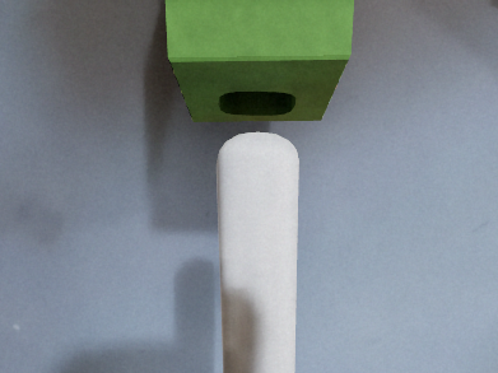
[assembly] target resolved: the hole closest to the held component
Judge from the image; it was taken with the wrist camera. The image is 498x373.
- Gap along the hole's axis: 12 mm
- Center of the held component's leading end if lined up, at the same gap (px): (256, 153)
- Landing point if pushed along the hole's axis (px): (257, 76)
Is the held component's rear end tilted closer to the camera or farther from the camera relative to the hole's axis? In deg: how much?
Farther, 1°
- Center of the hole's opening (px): (256, 104)
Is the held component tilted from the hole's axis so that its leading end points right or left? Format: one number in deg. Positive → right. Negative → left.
-1
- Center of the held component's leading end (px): (257, 134)
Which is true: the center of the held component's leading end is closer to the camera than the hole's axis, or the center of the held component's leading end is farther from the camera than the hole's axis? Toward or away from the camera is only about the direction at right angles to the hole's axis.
Closer
